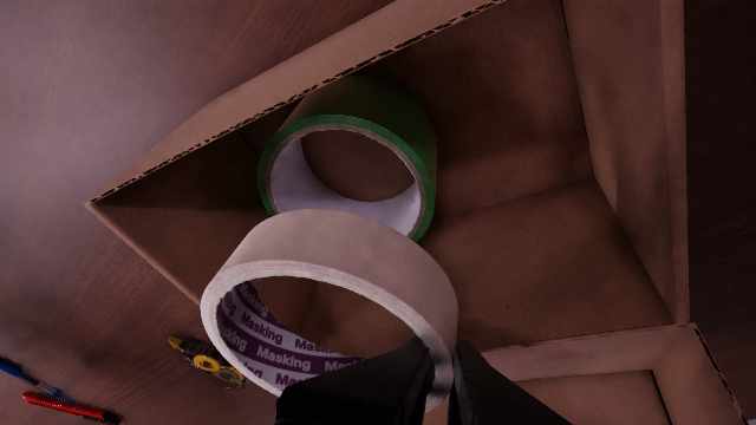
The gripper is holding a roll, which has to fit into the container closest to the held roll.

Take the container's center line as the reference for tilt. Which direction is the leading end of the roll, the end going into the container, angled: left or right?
right
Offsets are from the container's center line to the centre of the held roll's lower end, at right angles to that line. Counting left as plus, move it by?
-9.8 mm
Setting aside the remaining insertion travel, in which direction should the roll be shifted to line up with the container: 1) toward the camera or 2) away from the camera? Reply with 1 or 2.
1
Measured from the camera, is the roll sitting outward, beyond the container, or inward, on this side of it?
Outward
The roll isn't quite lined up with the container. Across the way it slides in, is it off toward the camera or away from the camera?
away
